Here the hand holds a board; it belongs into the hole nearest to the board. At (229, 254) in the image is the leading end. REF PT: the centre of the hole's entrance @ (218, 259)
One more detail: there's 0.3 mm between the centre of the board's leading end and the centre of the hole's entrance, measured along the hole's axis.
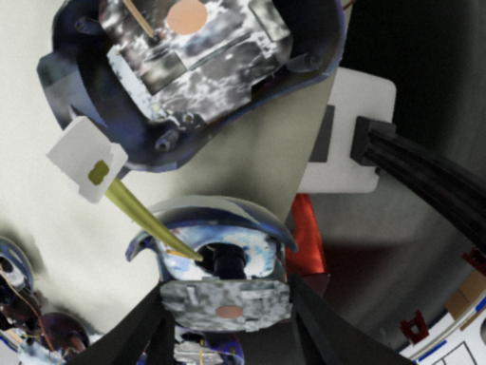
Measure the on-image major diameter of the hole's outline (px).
46
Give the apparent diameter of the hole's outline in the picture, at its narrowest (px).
31
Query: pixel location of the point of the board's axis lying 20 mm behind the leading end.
(229, 286)
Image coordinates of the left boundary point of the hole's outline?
(194, 258)
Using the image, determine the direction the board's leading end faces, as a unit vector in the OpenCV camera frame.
[-0.04, -0.43, 0.90]
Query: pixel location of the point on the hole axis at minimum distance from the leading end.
(218, 260)
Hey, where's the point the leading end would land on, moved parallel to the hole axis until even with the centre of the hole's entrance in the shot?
(229, 254)
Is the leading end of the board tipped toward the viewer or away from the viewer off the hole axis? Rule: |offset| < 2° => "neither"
neither
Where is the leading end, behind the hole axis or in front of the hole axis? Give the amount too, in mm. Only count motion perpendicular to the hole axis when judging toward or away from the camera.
4.0 mm in front
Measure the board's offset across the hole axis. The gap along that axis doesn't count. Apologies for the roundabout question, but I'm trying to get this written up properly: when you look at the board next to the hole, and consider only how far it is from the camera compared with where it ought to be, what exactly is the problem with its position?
It's too close to the camera
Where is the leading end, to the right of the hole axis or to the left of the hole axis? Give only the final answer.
right
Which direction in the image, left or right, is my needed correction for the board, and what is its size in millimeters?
Left, 5.8 mm
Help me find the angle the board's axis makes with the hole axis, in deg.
1
